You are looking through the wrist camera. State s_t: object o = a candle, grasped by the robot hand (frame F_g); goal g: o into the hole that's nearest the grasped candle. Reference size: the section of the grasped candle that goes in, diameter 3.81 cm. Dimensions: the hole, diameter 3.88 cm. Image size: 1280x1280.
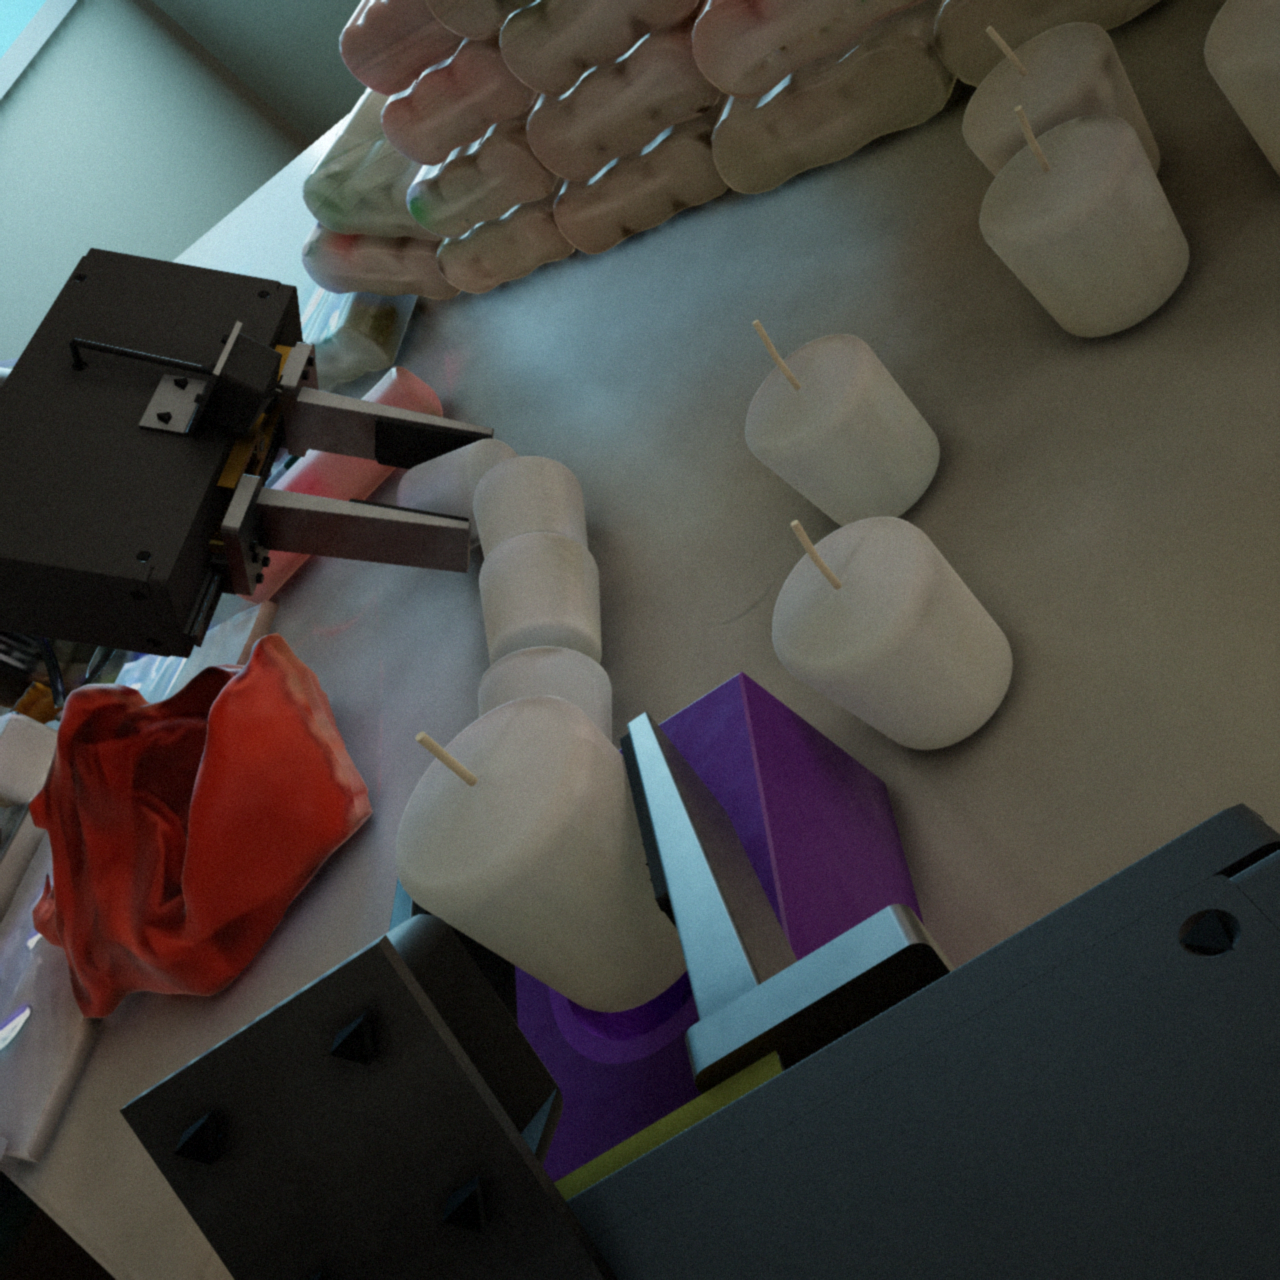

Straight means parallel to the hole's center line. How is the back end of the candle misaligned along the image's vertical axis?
Tilted up
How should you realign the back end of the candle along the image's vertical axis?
Tilt it down
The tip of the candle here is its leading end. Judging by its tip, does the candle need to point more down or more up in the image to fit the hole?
up
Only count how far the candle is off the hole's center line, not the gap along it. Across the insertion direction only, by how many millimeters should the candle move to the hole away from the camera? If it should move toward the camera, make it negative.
+6 mm
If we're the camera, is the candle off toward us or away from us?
toward us
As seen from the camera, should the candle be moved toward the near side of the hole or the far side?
far
